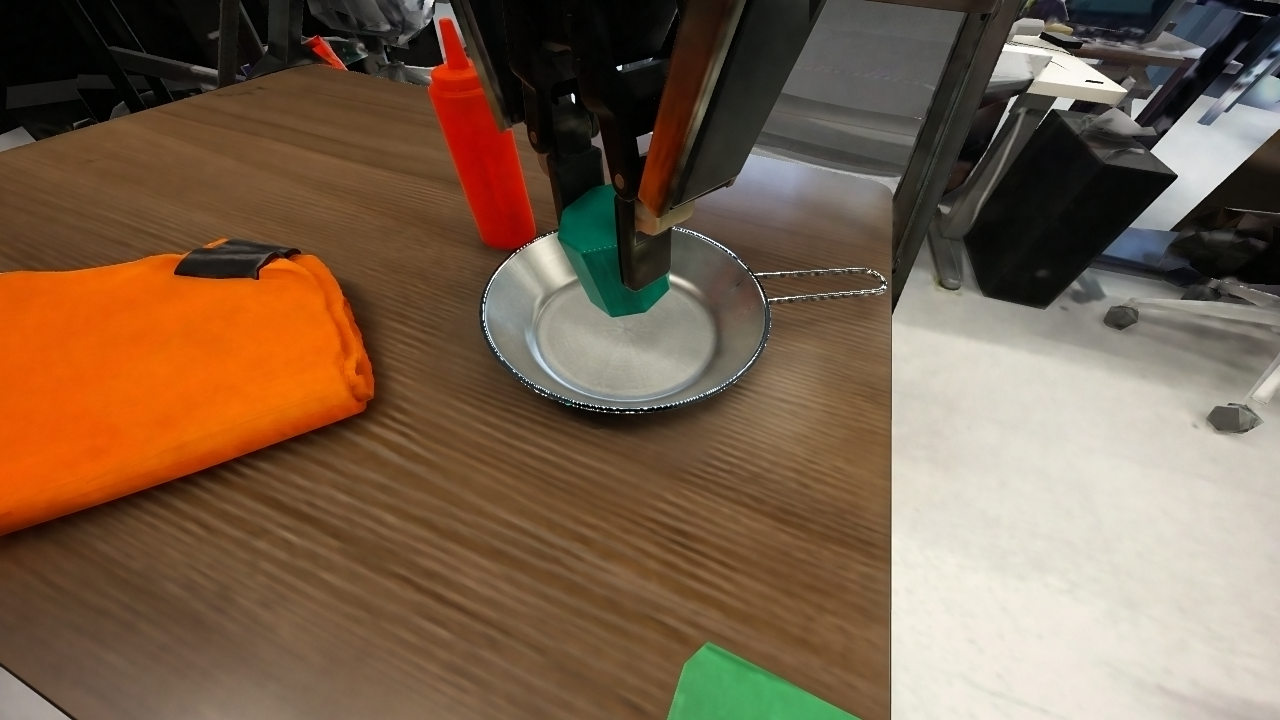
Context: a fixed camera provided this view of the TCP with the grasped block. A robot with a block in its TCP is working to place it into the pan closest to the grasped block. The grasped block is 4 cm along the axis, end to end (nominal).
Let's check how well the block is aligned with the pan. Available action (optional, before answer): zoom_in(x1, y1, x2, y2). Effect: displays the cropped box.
zoom_in(390, 110, 850, 570)
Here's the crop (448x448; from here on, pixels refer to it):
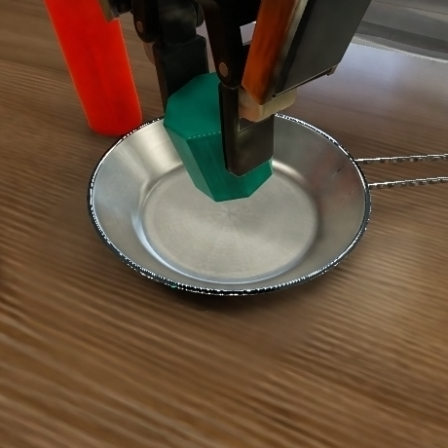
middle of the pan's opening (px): (230, 180)
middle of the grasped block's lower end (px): (233, 169)
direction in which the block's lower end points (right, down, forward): [0.24, 0.52, 0.82]
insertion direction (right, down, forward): [-0.05, 0.67, 0.75]
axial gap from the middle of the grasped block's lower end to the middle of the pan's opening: 8.9 mm
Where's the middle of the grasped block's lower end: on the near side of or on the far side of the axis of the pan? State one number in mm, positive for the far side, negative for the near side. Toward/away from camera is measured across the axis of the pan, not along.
-2.2
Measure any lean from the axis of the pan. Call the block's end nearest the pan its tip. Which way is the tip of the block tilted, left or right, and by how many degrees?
Right, 16 degrees
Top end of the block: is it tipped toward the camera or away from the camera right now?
toward
